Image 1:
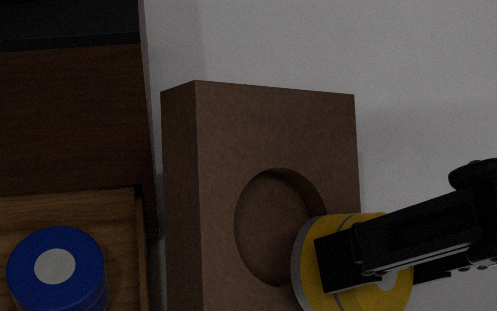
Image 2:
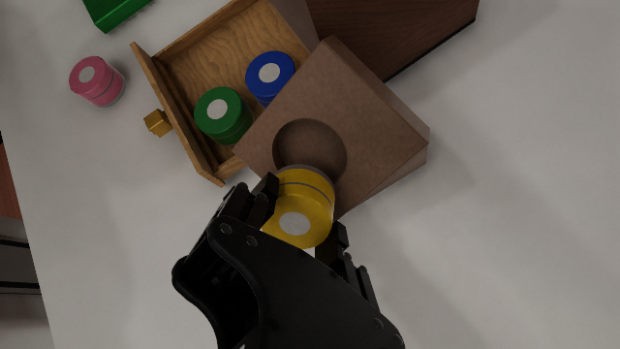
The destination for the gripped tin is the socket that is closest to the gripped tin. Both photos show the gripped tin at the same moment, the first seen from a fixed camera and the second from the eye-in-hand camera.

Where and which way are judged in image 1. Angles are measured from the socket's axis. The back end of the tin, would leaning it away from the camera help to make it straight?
No

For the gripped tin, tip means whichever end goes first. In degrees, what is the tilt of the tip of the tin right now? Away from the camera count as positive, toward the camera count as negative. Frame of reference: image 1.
-13°

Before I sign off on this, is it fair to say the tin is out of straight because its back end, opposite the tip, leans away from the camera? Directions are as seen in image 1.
Yes

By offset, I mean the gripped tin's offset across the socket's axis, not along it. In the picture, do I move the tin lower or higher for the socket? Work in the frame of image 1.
Move it higher in the picture.

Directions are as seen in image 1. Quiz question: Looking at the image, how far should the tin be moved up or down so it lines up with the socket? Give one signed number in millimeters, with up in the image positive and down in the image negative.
+16 mm

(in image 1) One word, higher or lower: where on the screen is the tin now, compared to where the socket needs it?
lower

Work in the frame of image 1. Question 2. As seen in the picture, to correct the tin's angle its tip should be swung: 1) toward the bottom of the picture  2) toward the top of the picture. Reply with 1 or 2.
1

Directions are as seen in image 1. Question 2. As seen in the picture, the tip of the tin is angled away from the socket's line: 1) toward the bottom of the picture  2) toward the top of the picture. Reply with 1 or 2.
2

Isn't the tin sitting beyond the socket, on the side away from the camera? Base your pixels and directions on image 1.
Yes

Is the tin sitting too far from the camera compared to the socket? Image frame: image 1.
Yes
